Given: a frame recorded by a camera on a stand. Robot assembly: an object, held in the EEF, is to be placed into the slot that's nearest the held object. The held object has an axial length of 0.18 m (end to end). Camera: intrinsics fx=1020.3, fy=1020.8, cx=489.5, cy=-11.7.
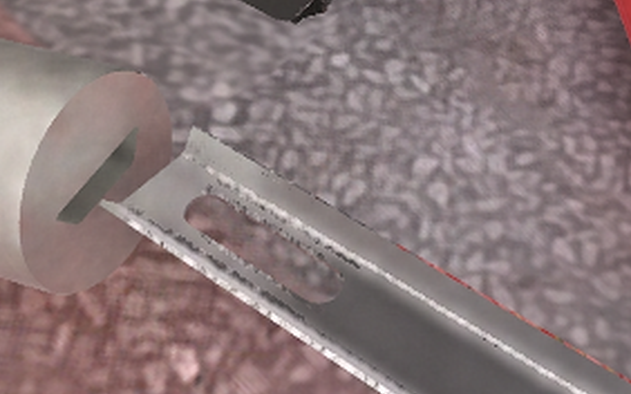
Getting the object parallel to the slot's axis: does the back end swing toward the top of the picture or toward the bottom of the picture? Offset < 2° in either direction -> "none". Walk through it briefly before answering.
Leading end at [151, 171]
50 mm back along its center line: [375, 312]
If it were straight, that would be at [413, 241]
The difference has a component of 77.8 px toward the bottom of the picture
At about 6.62 px/mm, that's 77.8 / 6.62 = 11.8 mm
Its back end leans asin(11.8 / 50) = 14° that way, so its leading end points toward the top of the picture
Answer: Up
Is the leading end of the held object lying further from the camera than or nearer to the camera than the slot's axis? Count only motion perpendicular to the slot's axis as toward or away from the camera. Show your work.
Leading end at [151, 171], slot at [103, 180]
Gap along the axis ≈ 6.9 mm
Pushed straight in, it lands at [118, 162]
Its miss has a component of 8.7 px further from the camera
Scale that way ≈ 3.38 px/mm
Offset = 8.7 / 3.38 = 2.6 mm
Answer: Further
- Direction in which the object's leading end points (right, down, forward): [-0.83, -0.36, 0.42]
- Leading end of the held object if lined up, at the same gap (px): [136, 189]
